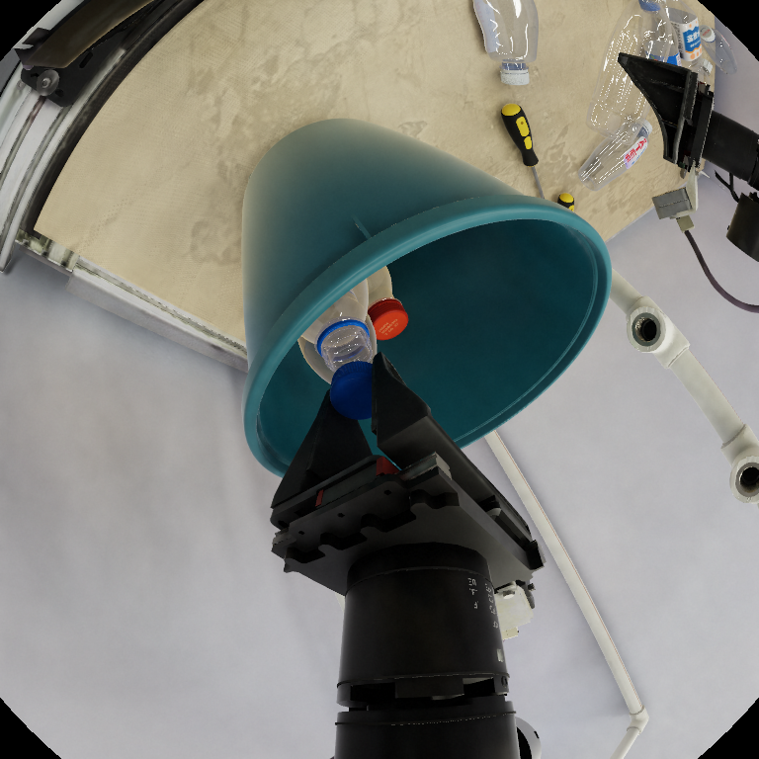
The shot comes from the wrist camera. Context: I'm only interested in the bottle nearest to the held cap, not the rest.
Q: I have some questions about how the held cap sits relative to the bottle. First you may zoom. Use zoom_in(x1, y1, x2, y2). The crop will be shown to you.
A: zoom_in(280, 310, 400, 430)
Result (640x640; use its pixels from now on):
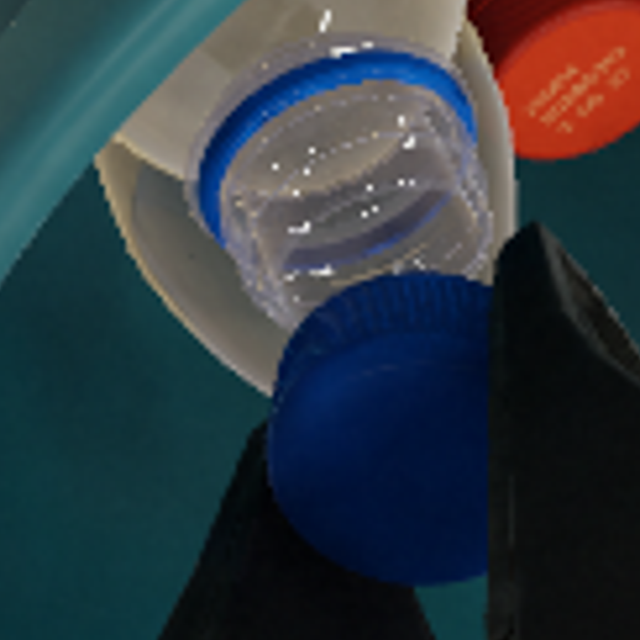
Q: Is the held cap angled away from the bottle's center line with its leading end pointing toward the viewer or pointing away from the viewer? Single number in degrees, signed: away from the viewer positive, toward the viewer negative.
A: +26
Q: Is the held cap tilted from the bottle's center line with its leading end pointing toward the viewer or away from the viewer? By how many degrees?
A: Away, 26 degrees
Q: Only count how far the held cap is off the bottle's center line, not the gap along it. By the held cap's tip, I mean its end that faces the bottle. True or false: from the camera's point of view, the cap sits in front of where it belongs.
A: False
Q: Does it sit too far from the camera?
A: Yes.
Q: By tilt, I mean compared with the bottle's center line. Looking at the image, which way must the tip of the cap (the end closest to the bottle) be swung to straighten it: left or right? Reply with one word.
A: left
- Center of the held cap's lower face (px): (424, 399)
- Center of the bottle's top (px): (380, 265)
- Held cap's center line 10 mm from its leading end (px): (419, 459)
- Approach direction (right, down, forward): [-0.37, -0.77, 0.51]
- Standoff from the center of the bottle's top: 11.4 mm
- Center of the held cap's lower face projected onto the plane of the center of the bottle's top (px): (387, 313)
